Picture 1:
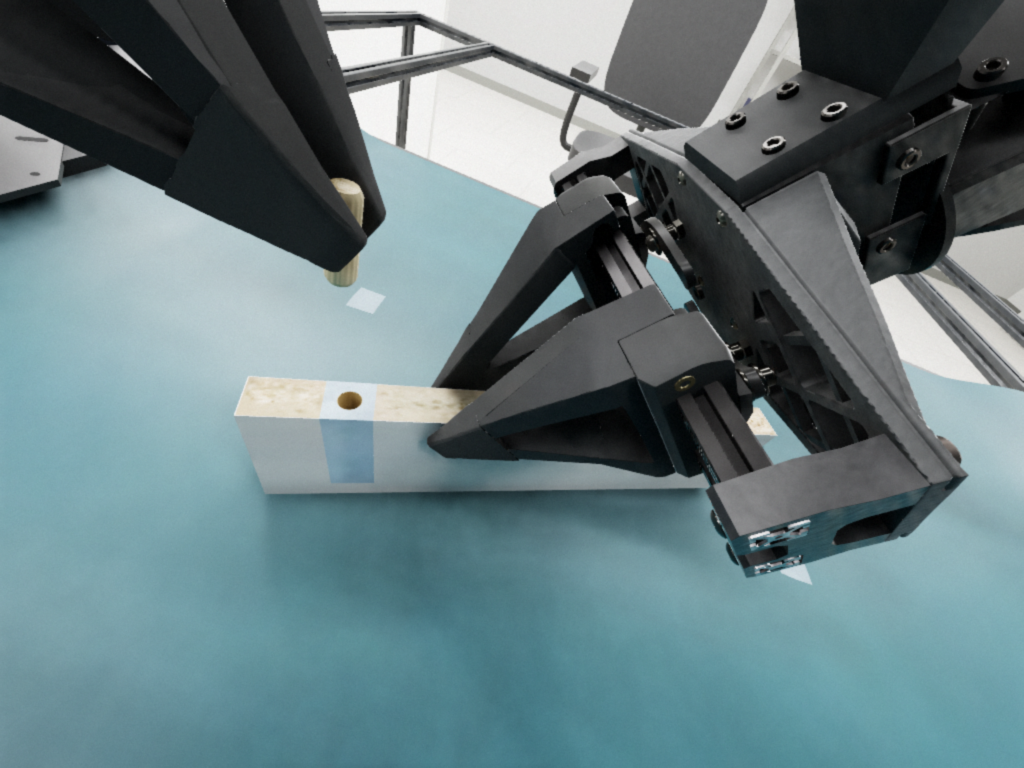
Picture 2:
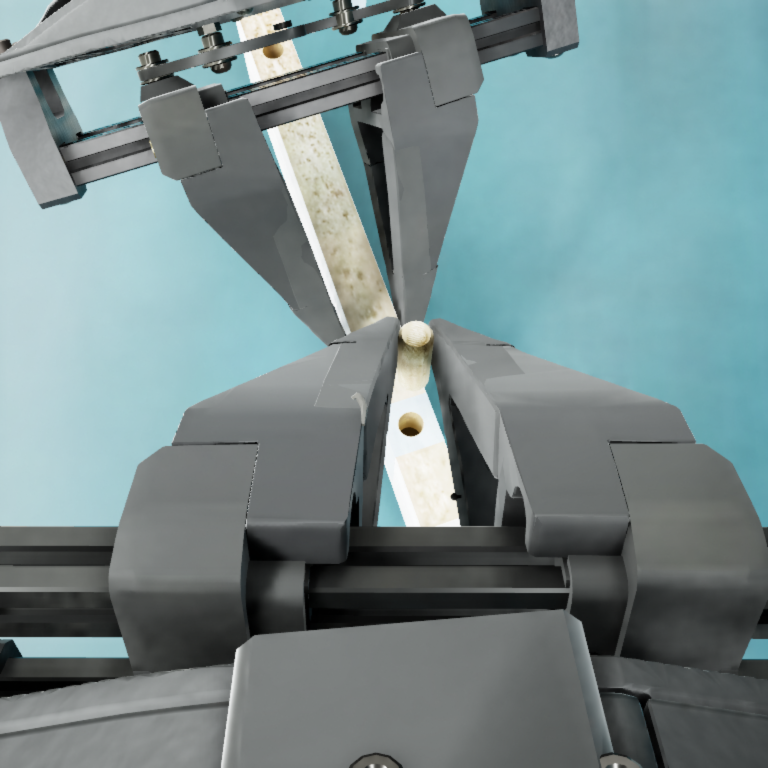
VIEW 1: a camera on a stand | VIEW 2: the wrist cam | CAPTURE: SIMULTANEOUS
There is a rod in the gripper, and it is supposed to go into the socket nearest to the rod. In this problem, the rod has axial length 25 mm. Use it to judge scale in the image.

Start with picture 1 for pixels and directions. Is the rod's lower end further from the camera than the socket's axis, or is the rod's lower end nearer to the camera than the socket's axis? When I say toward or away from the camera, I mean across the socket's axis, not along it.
Further

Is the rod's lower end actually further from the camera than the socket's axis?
Yes

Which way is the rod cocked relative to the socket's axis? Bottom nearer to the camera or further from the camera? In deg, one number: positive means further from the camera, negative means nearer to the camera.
2

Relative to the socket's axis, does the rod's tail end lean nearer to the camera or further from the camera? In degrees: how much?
Nearer, 2°

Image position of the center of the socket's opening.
(349, 400)

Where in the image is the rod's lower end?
(340, 279)

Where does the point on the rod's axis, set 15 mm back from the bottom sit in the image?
(343, 227)

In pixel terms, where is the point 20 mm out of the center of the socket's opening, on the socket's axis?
(349, 360)

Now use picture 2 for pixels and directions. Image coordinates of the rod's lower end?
(412, 378)

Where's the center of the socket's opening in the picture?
(410, 424)

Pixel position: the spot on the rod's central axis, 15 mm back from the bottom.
(414, 353)

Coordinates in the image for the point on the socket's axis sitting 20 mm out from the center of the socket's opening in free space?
(412, 404)

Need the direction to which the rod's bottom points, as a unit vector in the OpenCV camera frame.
[0.00, 0.39, 0.92]

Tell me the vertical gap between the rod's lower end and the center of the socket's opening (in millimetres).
48.6 mm

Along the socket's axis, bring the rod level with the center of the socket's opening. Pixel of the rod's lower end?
(408, 431)

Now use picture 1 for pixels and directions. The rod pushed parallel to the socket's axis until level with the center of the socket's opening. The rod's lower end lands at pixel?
(344, 396)

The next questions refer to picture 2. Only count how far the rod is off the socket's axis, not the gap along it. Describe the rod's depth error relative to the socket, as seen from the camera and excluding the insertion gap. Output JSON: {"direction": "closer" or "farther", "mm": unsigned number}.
{"direction": "closer", "mm": 2.4}

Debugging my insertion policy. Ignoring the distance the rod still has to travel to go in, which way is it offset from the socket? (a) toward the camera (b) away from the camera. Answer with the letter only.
a
